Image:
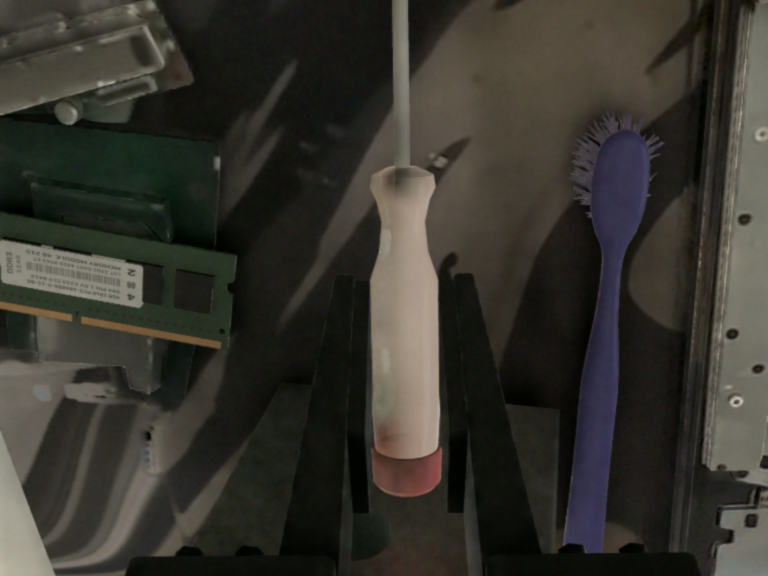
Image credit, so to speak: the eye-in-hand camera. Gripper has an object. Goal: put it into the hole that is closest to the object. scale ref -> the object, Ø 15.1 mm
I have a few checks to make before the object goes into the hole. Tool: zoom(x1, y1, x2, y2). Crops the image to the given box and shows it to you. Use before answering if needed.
zoom(160, 136, 600, 576)
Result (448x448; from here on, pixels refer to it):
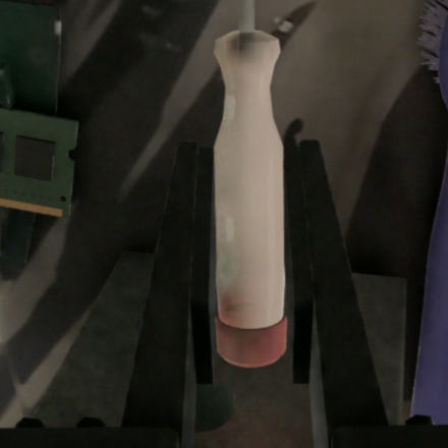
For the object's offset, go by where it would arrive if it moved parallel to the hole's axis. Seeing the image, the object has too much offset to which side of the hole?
The right
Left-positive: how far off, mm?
-12.0 mm
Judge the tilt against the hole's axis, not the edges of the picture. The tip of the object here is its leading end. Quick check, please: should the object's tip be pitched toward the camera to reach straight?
No
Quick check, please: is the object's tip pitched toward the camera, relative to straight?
Yes
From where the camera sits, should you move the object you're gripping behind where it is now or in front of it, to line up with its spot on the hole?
Behind
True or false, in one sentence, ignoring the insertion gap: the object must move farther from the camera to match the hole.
True, it must move farther from the camera.
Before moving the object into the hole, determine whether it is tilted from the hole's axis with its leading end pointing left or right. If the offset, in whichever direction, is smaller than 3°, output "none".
none
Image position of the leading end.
(251, 354)
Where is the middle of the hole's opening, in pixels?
(199, 403)
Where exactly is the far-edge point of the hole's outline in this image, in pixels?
(199, 377)
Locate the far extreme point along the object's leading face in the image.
(249, 338)
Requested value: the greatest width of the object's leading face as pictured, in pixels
69 px
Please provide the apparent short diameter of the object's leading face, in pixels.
32 px
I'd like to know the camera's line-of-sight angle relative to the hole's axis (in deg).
46°
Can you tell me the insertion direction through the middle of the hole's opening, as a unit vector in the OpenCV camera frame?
[0.03, 0.88, 0.47]
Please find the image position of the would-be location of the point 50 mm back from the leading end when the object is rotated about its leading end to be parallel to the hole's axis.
(247, 146)
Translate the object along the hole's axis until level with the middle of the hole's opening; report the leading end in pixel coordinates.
(252, 413)
